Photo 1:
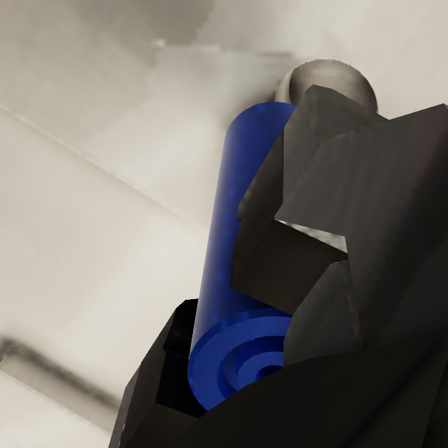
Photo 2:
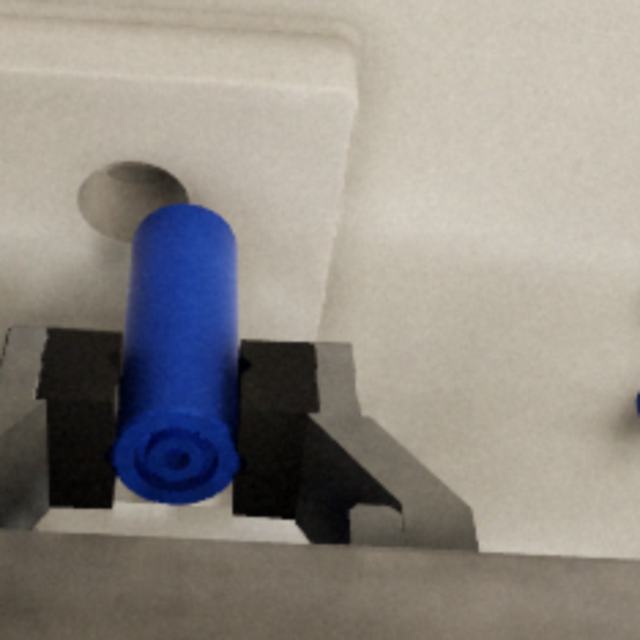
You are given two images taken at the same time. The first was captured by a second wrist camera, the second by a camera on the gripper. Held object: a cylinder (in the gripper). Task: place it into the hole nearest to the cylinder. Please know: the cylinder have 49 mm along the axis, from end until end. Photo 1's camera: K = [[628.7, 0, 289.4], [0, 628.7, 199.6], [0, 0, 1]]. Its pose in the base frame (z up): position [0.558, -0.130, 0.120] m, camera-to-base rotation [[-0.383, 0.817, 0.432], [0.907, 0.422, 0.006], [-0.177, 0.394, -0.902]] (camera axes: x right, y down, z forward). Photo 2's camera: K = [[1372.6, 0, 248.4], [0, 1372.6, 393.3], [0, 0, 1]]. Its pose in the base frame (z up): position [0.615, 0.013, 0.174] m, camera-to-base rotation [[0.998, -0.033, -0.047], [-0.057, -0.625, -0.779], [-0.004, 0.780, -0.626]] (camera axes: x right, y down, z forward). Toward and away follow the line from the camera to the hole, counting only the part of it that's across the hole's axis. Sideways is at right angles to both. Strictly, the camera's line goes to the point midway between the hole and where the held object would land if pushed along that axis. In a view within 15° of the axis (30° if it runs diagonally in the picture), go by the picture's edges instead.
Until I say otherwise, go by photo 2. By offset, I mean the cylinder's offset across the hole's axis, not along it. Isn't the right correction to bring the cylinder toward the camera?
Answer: Yes
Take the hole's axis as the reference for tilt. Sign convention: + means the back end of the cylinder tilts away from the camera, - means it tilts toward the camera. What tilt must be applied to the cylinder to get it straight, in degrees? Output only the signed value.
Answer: +13
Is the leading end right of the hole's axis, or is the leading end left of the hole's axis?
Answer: right
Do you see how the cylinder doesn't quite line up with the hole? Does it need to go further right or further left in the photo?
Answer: It needs to go further left.
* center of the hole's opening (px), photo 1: [324, 111]
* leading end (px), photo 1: [274, 147]
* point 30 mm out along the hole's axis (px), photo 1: [293, 179]
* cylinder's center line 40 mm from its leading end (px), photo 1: [274, 313]
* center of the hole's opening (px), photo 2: [133, 204]
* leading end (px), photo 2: [184, 248]
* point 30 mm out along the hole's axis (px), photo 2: [121, 355]
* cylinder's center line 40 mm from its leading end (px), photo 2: [177, 413]
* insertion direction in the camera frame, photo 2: [0.00, -0.78, 0.63]
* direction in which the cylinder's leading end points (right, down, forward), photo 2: [-0.01, -0.62, 0.79]
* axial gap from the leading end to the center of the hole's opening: 4.8 mm
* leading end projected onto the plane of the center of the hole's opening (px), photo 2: [185, 225]
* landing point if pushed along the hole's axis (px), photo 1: [280, 138]
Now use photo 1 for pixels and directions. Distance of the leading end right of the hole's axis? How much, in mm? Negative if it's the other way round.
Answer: -4.3
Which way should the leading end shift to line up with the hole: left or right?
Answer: right
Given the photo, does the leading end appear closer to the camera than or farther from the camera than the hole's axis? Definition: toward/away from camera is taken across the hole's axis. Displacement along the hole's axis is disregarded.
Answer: farther
